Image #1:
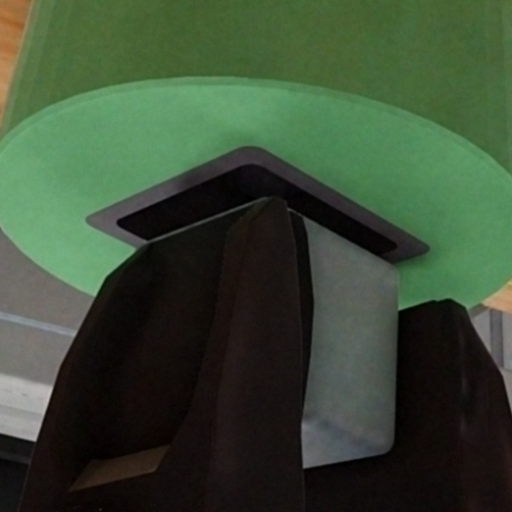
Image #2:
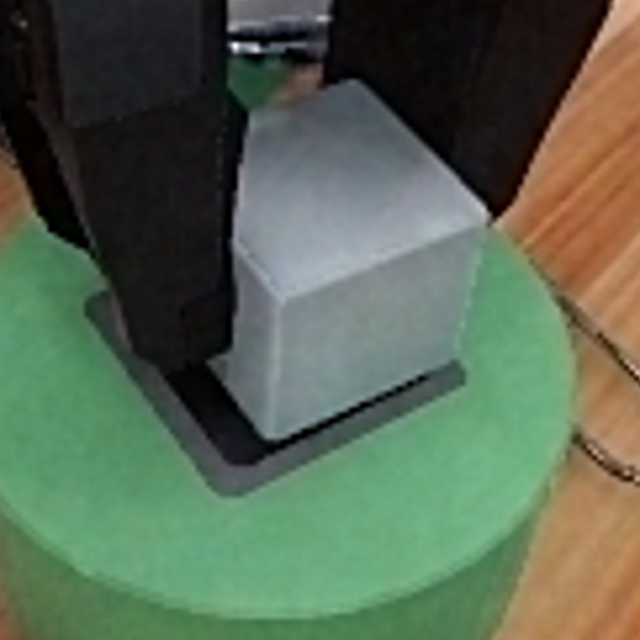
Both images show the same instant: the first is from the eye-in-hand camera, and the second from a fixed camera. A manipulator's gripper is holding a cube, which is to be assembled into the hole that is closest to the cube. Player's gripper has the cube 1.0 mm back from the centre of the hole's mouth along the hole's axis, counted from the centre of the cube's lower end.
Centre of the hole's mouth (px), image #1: [255, 234]
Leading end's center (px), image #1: [266, 253]
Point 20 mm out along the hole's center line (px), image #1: [238, 392]
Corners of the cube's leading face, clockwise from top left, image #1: [130, 241], [267, 189], [404, 265], [265, 306]
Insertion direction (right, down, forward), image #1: [0.10, -0.79, 0.61]
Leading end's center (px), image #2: [306, 330]
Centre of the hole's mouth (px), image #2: [276, 340]
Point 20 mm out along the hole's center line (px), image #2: [283, 207]
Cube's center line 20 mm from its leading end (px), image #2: [322, 197]
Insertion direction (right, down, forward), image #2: [-0.15, 0.65, 0.74]
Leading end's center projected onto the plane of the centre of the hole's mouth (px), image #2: [306, 335]
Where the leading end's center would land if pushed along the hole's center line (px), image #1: [267, 246]
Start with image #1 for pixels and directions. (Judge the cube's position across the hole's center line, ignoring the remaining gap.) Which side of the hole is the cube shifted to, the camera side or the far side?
The far side, 3.0 mm.
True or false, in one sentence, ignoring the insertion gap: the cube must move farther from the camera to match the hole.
False, it must not move farther from the camera.
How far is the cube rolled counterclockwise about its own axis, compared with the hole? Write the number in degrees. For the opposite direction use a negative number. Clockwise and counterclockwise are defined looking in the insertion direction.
-1
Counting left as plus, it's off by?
-1.7 mm
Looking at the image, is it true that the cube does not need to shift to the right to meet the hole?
Yes
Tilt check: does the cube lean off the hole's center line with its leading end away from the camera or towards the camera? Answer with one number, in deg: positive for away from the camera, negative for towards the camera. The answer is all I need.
-1
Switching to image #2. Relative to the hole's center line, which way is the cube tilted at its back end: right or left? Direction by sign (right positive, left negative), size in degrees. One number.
1
